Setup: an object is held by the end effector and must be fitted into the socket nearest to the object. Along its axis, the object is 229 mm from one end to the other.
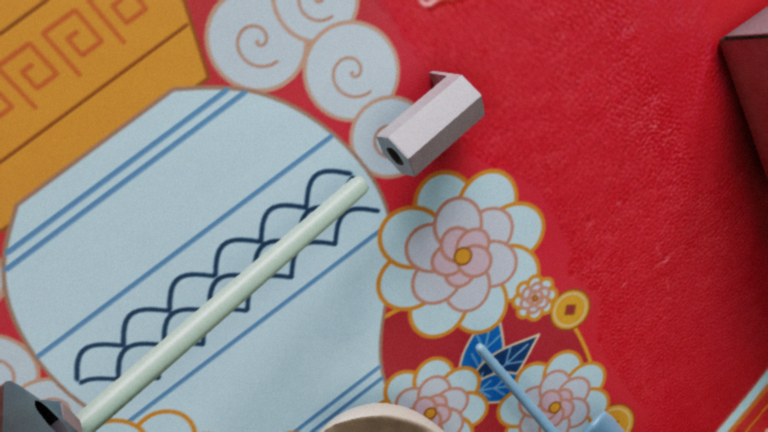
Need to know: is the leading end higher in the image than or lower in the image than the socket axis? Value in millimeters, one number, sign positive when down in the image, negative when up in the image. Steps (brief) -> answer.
Leading end at (363, 181), socket at (395, 156)
Gap along the axis ≈ 12.9 mm
Pushed straight in, it lands at (394, 155)
Its miss has a component of 1.2 px up in the image
Scale that way ≈ 3.19 px/mm
Offset = 1.2 / 3.19 = 0.4 mm
Answer: -0.4

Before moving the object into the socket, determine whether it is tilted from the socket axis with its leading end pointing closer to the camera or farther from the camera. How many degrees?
farther, 15°

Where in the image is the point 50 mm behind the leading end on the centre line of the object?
(241, 288)
